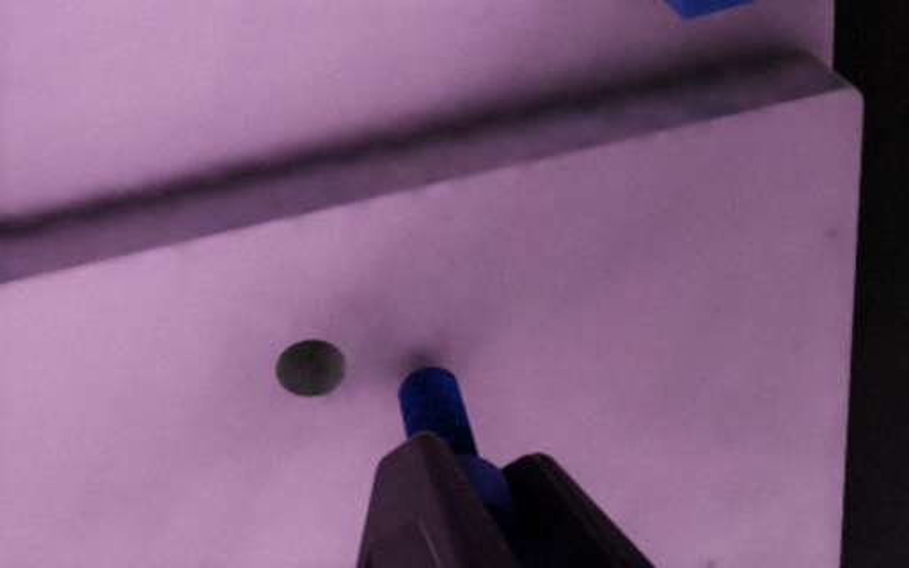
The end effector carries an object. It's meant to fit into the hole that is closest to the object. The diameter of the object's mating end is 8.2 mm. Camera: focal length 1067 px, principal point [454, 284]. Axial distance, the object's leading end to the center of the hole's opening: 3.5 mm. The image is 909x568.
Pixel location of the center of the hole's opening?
[311, 369]
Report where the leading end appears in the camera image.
[428, 389]
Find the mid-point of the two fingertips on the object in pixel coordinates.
[461, 455]
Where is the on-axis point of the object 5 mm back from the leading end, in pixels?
[433, 413]
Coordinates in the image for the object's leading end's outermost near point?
[424, 365]
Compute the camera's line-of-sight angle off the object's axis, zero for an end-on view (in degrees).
39 deg
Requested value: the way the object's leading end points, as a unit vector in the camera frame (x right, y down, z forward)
[-0.16, -0.53, 0.83]
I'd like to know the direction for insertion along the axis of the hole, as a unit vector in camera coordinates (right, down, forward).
[-0.17, -0.53, 0.83]
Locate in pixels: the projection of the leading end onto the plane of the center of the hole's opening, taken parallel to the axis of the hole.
[424, 374]
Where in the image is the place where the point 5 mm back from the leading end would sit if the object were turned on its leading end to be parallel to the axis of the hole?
[433, 413]
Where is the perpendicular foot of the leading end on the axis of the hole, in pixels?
[313, 385]
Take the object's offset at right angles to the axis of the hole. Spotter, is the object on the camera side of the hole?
No
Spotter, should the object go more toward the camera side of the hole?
Yes
